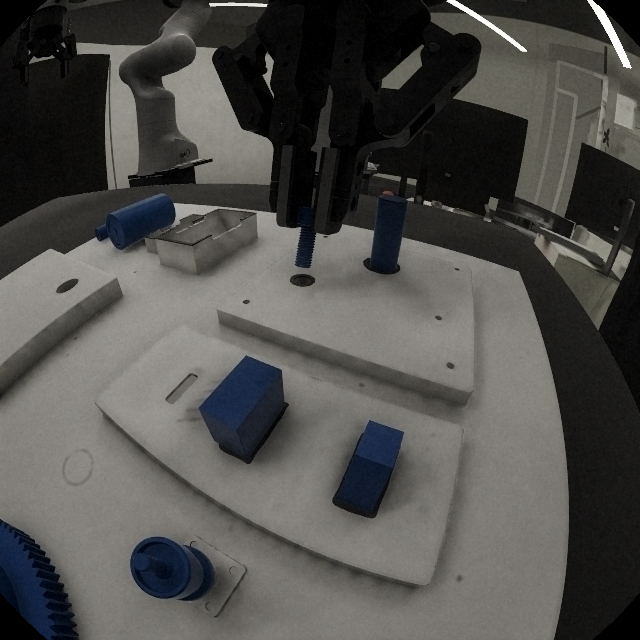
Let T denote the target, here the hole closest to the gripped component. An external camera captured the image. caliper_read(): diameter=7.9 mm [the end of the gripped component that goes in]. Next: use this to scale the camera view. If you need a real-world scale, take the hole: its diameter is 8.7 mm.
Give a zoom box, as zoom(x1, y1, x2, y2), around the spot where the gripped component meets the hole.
zoom(270, 180, 390, 300)
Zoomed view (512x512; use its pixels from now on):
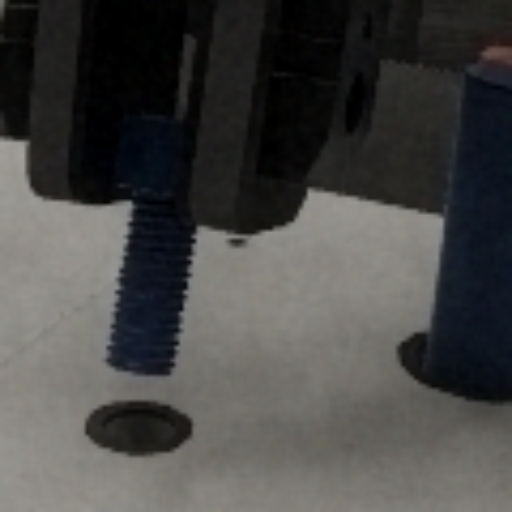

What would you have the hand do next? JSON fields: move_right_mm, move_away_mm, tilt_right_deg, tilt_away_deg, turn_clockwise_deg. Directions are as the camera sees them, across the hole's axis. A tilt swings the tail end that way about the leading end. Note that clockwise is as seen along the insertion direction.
{"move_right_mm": 0.0, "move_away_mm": 3.9, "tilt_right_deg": -8, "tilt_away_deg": -16, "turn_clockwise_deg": 0}
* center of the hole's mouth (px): (138, 426)
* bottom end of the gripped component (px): (139, 368)
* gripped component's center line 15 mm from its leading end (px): (161, 236)
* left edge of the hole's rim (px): (101, 426)
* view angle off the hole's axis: 60°
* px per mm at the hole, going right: 8.5
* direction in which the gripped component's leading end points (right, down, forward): [-0.17, 0.92, 0.35]
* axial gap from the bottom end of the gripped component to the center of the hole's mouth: 9.8 mm
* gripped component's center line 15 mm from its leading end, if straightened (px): (140, 243)
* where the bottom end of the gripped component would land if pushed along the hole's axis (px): (138, 443)
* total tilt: 18°
